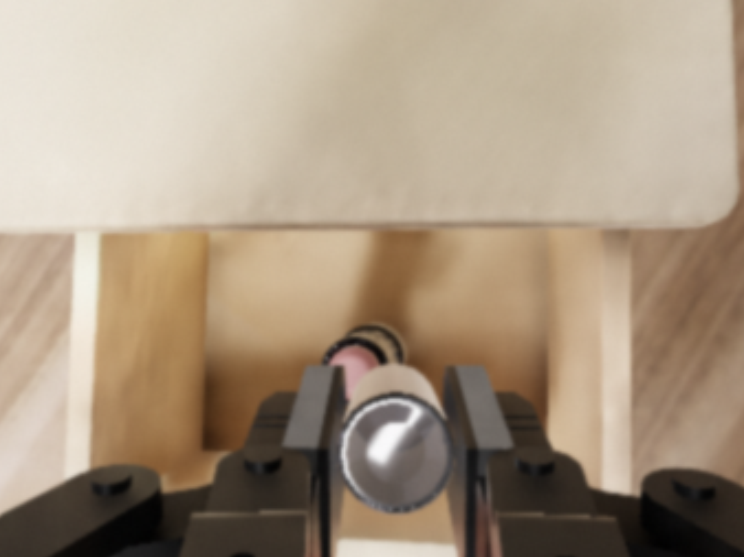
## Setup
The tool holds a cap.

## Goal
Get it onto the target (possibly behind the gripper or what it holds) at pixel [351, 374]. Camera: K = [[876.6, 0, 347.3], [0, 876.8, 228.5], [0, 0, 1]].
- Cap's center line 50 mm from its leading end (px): (395, 447)
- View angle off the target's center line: 8°

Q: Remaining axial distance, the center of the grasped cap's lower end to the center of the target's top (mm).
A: Can't tell exactly from nearly end-on: probably 0 to 7 mm. A side view would help.
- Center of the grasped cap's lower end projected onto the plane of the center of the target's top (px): (394, 406)
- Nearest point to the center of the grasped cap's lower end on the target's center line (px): (350, 375)

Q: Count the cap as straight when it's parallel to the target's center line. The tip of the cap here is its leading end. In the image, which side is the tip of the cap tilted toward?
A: Left

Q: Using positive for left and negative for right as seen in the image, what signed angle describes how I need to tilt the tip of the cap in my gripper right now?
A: -4°

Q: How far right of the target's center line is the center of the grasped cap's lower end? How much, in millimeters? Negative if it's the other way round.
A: 9.3

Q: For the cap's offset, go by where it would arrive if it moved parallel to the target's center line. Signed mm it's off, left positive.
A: -9.3 mm

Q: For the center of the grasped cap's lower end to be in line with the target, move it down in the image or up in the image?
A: Up

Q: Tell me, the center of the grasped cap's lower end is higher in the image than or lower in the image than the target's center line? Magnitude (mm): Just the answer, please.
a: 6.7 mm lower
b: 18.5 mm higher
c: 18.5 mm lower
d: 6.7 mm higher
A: a
